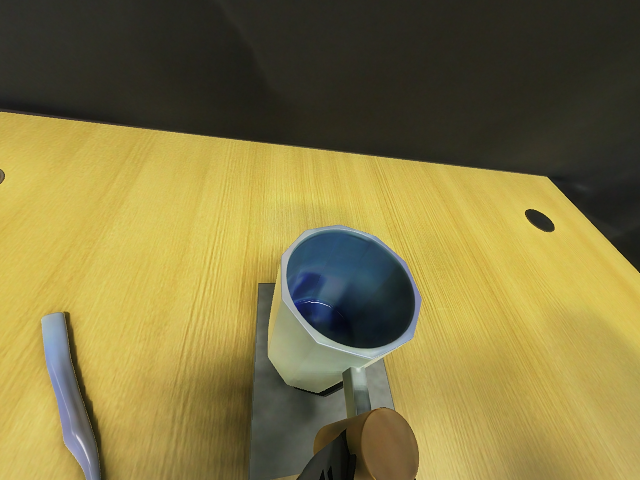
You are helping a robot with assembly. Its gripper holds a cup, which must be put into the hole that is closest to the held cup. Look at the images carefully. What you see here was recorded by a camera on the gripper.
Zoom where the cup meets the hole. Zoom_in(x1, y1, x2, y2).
zoom_in(230, 250, 440, 460)
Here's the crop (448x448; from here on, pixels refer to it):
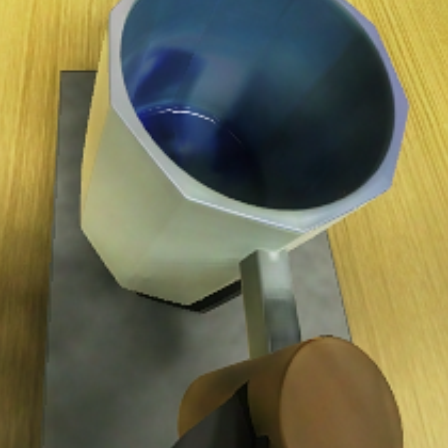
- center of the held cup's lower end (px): [176, 189]
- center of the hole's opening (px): [193, 195]
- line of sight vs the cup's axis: 22°
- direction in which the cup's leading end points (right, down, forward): [-0.24, 0.65, 0.72]
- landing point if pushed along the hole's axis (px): [171, 195]
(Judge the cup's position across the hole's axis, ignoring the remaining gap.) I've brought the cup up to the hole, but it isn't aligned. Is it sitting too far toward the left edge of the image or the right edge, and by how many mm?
The left edge, 9.8 mm
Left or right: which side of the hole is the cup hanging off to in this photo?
left
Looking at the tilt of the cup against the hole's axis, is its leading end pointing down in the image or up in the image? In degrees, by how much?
7° down
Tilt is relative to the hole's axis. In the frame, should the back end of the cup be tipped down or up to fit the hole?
down
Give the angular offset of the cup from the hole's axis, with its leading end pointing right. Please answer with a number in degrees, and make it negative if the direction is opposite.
-3
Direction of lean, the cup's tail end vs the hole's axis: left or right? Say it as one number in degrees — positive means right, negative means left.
+3
